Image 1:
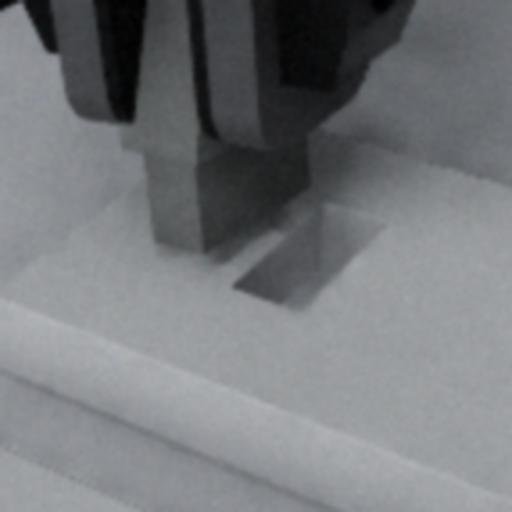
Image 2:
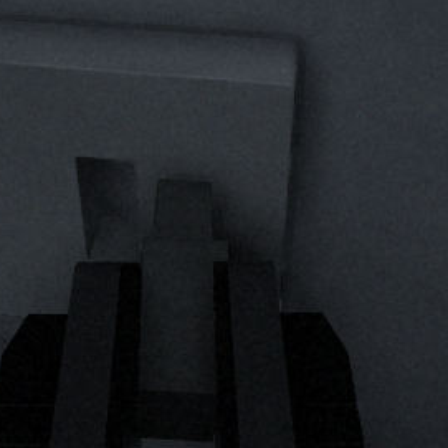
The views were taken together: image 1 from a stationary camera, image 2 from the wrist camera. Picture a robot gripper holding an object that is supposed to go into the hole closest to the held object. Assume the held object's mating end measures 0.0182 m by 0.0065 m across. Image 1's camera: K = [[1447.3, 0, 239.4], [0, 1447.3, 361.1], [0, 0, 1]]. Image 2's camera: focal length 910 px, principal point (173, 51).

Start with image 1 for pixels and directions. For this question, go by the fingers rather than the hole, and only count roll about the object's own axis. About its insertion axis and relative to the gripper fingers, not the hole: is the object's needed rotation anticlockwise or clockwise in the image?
anticlockwise
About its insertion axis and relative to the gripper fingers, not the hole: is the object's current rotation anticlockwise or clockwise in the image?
clockwise
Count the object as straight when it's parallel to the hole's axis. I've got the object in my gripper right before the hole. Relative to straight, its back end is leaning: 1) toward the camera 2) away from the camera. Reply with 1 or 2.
2
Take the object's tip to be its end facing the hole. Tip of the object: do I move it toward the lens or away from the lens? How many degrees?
Away from the lens, 5.4°
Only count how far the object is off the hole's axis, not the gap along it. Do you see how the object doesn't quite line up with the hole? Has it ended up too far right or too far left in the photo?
It's ended up too far left.
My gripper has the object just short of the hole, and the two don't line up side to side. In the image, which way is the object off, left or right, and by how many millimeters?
Left, 8 mm
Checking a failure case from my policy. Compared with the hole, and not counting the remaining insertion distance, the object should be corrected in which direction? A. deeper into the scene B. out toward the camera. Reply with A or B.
B
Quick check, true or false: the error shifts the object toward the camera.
False
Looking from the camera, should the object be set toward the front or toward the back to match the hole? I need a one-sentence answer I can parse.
It should be set toward the front.
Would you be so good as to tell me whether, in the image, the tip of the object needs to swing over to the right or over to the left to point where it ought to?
It needs to swing 6.3° over to the left.
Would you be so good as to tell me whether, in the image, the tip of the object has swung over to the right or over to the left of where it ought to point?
It has swung 6.3° over to the right.
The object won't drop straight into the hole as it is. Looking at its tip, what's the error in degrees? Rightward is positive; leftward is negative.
+6.3°
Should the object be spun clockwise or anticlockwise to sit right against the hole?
anticlockwise
